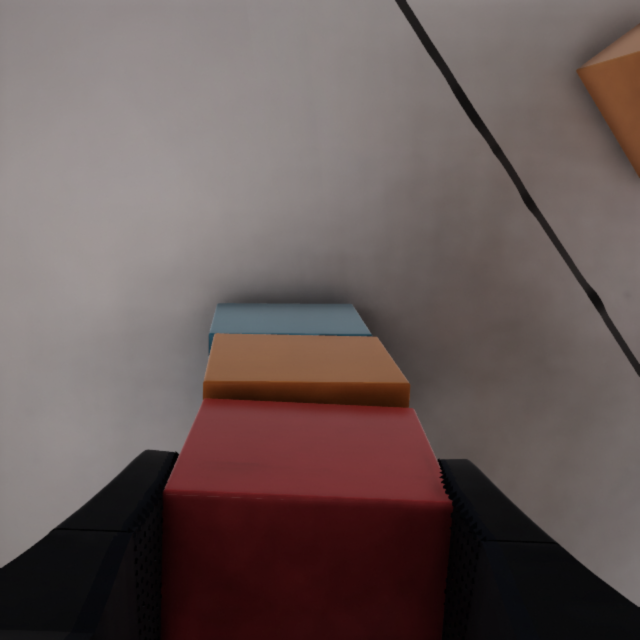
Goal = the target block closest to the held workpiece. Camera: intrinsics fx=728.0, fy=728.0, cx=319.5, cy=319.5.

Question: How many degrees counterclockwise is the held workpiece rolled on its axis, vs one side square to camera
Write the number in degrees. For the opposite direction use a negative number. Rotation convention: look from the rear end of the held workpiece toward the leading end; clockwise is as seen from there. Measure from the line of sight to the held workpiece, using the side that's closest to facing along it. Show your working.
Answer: Across its leading end, its midline runs from x=200, y=496 to x=406, y=505
Square to the camera, that would run from x=200, y=501 to x=407, y=500
So it's rolled about 3° clockwise
Answer: -3

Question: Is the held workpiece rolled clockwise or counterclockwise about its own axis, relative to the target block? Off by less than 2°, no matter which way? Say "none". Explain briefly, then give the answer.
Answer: Across its leading end, its midline runs from x=200, y=496 to x=406, y=505
Matched to the target block, that would run from x=200, y=498 to x=406, y=503
So it's rolled about 1° clockwise
Answer: none

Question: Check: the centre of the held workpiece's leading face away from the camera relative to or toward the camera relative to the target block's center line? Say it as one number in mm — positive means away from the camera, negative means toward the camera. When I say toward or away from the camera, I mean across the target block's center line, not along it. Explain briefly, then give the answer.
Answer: Leading end at x=304, y=501, target block at x=304, y=480
Gap along the axis ≈ 2.8 mm
Pushed straight on, it lands at x=303, y=494
Its miss has a component of 14.3 px away from the camera
Scale that way ≈ 4.72 px/mm
Offset = 14.3 / 4.72 = 3.0 mm
Answer: 3.0
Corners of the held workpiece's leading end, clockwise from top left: x=202, y=396, x=415, y=407, x=398, y=598, x=198, y=590
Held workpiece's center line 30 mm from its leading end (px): x=303, y=590
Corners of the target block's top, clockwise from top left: x=200, y=379, x=412, y=382, x=399, y=572, x=199, y=574
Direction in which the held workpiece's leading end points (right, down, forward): [-0.02, -0.21, 0.98]
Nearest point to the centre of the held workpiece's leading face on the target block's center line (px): x=305, y=486
